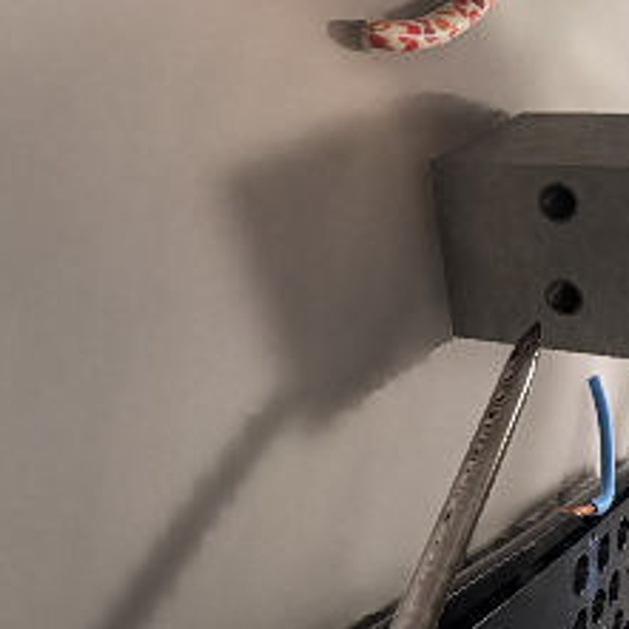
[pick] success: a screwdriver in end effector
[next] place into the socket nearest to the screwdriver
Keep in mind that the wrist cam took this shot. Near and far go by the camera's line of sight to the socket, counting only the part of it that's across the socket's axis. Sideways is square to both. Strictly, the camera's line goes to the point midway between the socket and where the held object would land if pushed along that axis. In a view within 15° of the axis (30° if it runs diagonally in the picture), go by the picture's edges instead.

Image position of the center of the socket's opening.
(564, 298)

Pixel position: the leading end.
(538, 324)

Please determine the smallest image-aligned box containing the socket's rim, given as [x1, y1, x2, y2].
[548, 282, 580, 313]

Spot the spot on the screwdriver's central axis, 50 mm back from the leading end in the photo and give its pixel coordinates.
(428, 590)

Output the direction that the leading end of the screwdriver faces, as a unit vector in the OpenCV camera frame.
[0.32, -0.67, 0.67]

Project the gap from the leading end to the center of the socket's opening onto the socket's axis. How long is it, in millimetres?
12.7 mm

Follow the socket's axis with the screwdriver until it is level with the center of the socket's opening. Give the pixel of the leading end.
(562, 293)

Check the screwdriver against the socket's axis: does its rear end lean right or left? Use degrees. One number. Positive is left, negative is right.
-11

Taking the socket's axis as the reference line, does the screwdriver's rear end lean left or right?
right

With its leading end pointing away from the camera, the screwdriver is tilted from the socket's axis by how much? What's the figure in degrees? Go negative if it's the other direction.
-9

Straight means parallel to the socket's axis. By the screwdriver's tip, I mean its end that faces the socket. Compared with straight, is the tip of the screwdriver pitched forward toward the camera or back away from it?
The tip is pitched forward toward the camera.

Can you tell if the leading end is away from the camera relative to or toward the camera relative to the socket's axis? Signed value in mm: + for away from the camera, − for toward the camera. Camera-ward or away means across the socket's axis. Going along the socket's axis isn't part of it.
-0.7
